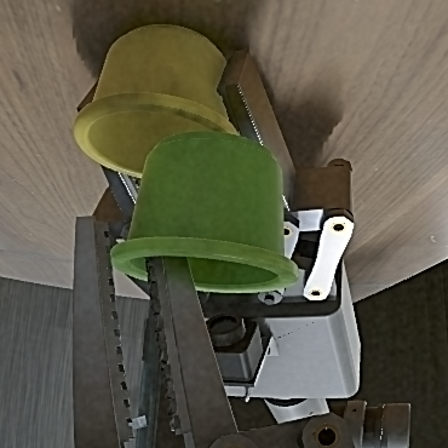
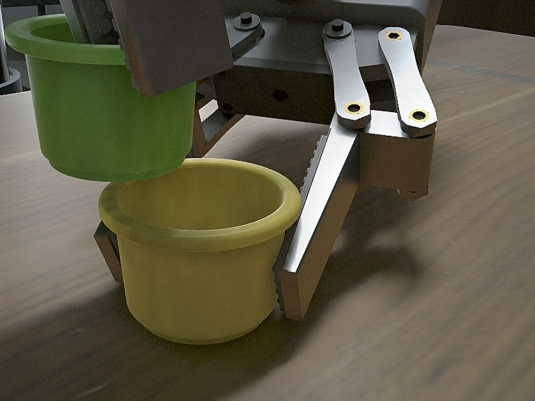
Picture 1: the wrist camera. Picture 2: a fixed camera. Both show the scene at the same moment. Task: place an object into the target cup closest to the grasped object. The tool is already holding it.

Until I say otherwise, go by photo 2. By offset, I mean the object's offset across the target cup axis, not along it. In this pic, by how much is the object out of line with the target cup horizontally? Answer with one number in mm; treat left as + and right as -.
+22 mm
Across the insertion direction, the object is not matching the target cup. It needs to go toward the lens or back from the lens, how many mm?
Toward the lens, 7 mm.
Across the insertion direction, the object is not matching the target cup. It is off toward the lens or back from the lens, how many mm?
Back from the lens, 7 mm.
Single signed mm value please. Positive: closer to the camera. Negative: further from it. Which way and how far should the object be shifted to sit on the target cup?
7
